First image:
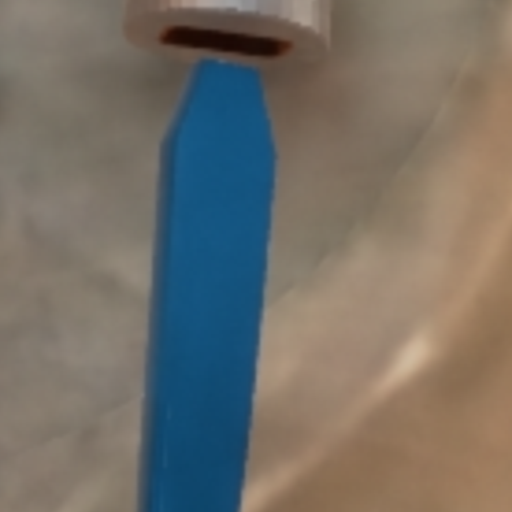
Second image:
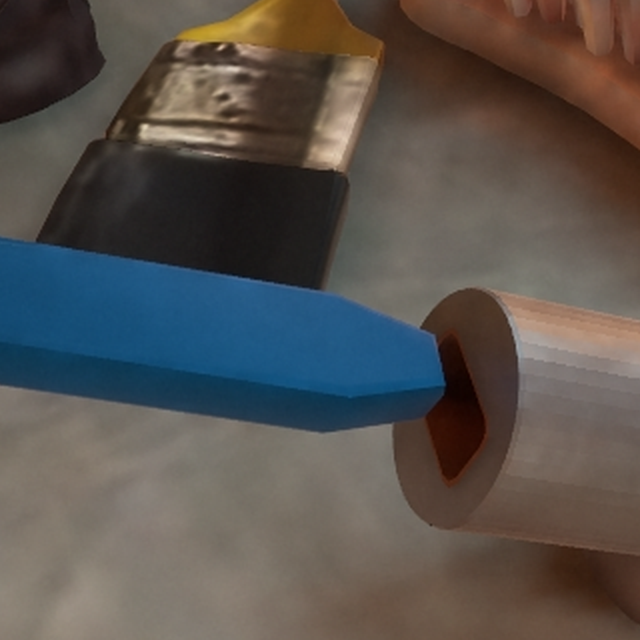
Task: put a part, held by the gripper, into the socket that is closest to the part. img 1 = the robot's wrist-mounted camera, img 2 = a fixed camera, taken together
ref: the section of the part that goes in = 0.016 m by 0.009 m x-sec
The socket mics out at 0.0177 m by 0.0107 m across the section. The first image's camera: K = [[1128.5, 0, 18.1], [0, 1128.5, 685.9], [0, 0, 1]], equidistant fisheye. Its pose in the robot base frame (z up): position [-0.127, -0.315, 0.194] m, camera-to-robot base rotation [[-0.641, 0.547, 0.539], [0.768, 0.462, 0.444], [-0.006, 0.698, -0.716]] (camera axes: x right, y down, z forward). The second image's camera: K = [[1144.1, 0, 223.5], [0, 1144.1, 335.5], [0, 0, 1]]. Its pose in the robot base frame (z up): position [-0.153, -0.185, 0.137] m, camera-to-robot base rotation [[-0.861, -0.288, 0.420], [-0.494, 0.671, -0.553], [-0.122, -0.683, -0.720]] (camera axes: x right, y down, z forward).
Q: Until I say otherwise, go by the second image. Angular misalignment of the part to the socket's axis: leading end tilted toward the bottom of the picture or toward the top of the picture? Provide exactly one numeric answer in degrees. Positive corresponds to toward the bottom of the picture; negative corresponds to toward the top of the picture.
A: -1
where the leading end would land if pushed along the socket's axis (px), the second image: (461, 384)
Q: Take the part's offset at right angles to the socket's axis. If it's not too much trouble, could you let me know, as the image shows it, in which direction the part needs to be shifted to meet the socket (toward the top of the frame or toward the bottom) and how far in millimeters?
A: Toward the bottom of the frame, 2.9 mm
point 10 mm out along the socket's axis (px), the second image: (377, 393)
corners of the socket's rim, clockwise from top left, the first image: (170, 25), (293, 41), (275, 58), (160, 43)
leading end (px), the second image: (428, 378)
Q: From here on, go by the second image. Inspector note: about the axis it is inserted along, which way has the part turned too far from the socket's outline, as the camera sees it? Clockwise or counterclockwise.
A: clockwise
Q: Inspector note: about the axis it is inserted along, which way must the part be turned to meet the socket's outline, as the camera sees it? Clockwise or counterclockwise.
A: counterclockwise
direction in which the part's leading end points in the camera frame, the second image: [0.94, 0.15, 0.30]
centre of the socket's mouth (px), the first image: (225, 42)
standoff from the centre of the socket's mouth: 4.6 mm
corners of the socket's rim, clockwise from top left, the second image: (452, 325), (490, 433), (447, 489), (414, 381)
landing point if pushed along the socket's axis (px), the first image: (225, 35)
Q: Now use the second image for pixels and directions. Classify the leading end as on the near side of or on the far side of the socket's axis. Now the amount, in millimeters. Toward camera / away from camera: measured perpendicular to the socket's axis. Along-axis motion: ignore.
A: near side, 1.9 mm
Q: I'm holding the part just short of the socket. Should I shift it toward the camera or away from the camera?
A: I should shift it away from the camera.
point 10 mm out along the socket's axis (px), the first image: (221, 105)
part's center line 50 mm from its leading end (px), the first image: (198, 403)
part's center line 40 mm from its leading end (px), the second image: (105, 327)
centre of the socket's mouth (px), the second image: (449, 406)
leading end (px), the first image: (224, 65)
